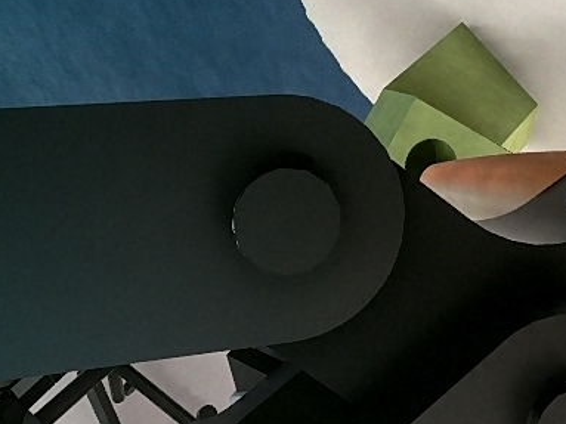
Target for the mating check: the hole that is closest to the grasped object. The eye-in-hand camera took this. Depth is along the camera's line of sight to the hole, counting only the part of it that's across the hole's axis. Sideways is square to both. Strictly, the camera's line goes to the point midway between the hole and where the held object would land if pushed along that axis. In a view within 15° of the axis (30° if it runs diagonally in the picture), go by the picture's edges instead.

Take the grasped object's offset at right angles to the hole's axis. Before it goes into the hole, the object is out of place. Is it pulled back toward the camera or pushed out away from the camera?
Pulled back
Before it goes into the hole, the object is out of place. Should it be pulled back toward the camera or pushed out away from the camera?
Pushed out
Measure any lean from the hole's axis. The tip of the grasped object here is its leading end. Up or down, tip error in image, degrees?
Down 6°
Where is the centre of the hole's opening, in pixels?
(431, 165)
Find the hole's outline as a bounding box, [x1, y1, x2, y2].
[405, 138, 457, 192]
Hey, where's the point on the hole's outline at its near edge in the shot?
(408, 153)
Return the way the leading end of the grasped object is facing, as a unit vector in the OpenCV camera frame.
[-0.33, 0.05, 0.94]
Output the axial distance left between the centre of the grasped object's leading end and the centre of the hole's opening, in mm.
12.2 mm
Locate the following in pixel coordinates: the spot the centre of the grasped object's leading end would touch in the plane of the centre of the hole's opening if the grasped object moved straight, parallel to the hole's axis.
(422, 176)
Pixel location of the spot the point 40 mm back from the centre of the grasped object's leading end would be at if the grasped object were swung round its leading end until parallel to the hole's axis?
(502, 220)
